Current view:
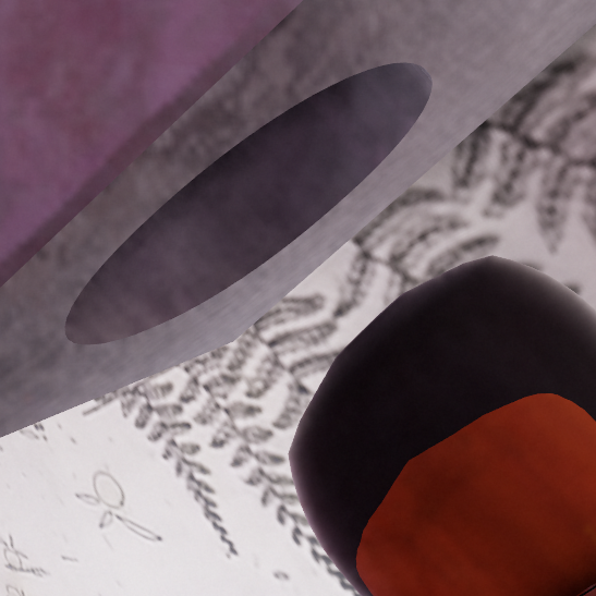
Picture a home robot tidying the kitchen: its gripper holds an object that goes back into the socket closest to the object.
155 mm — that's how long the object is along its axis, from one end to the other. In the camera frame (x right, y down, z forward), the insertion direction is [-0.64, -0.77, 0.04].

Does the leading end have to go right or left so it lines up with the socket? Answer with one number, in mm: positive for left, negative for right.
0
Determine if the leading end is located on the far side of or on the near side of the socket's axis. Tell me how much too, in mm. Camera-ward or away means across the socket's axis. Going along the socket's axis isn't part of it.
2 mm to the far side
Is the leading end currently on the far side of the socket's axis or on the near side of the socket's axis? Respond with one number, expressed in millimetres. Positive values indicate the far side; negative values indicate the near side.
2
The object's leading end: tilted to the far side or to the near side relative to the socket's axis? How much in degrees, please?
1° to the near side
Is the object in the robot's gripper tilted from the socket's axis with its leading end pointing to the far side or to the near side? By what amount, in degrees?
1° to the near side
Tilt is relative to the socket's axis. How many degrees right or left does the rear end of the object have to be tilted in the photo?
5° left.
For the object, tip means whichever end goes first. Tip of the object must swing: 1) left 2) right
2
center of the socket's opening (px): [268, 207]
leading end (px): [370, 326]
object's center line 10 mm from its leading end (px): [479, 438]
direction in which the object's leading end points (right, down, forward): [-0.70, -0.71, 0.01]
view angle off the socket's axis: 76°
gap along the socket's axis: 10 mm
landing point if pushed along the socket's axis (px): [275, 210]
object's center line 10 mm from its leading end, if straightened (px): [470, 447]
